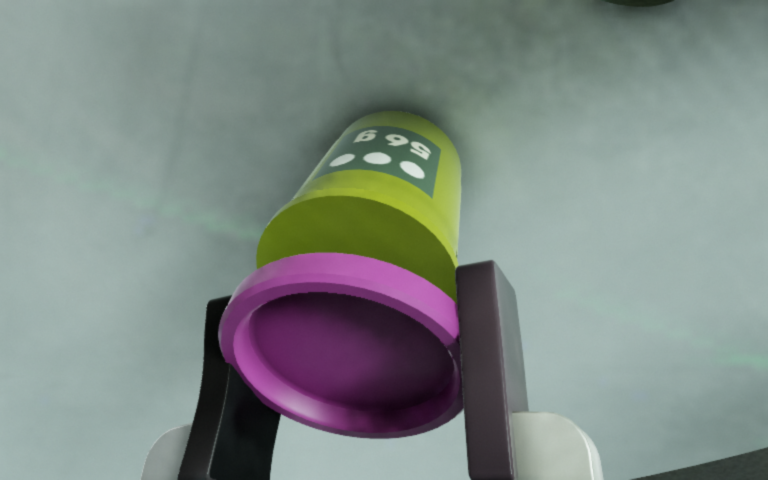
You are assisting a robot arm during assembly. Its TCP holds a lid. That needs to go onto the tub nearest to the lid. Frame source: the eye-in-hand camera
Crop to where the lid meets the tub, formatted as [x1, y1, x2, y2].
[180, 90, 570, 480]
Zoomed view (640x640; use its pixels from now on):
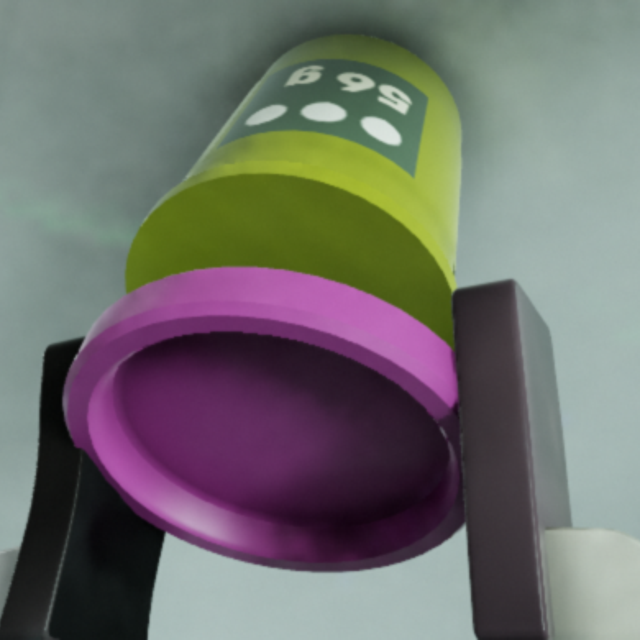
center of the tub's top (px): [287, 315]
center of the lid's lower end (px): [282, 417]
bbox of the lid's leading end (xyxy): [81, 264, 492, 533]
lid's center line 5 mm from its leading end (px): [274, 451]
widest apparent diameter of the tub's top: 341 px
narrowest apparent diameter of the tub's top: 246 px
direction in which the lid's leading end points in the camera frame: [0.16, -0.67, 0.73]
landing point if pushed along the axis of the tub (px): [314, 308]
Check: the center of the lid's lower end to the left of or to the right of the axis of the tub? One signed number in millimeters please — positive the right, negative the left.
+3.2
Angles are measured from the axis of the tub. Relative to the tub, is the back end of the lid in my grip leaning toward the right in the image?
Yes
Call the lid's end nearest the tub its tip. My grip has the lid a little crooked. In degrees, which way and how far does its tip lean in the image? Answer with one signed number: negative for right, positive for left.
2°
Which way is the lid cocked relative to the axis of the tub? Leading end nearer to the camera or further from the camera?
nearer
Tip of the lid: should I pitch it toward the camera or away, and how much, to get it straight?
Away, 4°
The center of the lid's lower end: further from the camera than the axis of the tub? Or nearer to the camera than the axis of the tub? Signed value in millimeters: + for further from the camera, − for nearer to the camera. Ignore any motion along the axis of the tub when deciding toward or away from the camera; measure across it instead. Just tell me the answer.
-2.6
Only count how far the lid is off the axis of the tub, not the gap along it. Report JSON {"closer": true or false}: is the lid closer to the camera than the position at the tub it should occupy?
{"closer": true}
